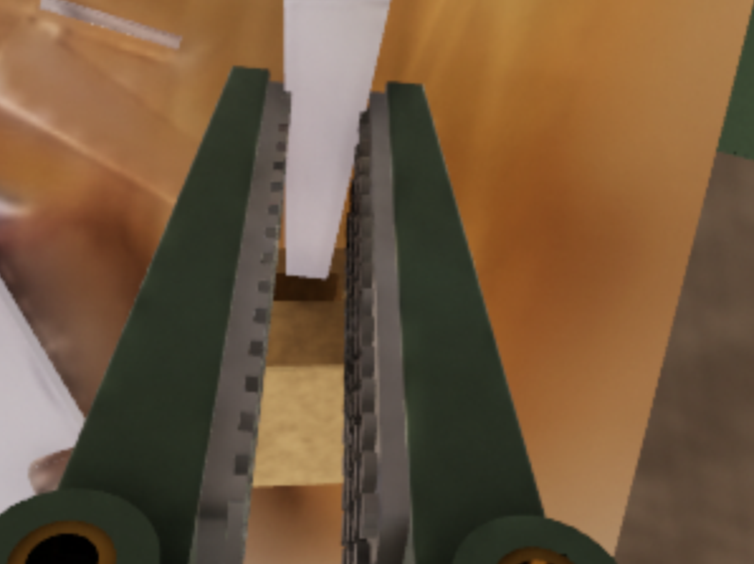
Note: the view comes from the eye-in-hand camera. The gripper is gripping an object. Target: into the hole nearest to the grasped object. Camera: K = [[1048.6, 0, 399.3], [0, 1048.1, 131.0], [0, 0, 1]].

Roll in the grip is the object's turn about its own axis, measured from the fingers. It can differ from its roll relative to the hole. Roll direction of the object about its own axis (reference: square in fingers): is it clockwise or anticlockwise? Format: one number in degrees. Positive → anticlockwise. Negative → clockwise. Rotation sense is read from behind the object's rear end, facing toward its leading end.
-5
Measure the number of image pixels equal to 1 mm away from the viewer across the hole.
4.8
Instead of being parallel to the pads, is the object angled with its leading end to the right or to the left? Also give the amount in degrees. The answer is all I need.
right, 1°
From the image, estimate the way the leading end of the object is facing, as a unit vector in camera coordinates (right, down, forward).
[-0.12, 0.66, 0.74]
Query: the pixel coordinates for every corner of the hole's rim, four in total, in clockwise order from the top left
[271, 273], [338, 273], [341, 301], [272, 301]
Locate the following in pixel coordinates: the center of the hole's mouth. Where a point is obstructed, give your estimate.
[306, 287]
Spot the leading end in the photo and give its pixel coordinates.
[308, 267]
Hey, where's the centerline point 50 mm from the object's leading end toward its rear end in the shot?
[331, 23]
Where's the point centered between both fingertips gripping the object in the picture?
[319, 168]
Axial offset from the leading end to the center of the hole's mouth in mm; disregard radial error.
4.7 mm
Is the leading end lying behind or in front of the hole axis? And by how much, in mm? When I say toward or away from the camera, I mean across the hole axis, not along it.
in front, 0.3 mm
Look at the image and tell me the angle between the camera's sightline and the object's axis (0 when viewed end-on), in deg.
34°
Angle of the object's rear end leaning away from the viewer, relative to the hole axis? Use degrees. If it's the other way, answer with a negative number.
-11
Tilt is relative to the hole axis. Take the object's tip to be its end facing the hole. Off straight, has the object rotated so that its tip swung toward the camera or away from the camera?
Away from the camera
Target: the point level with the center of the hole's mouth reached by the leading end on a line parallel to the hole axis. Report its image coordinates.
[305, 288]
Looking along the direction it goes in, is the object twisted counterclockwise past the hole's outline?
No.
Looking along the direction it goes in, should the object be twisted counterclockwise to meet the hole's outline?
Yes.
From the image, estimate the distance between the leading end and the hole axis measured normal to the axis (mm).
0.3 mm
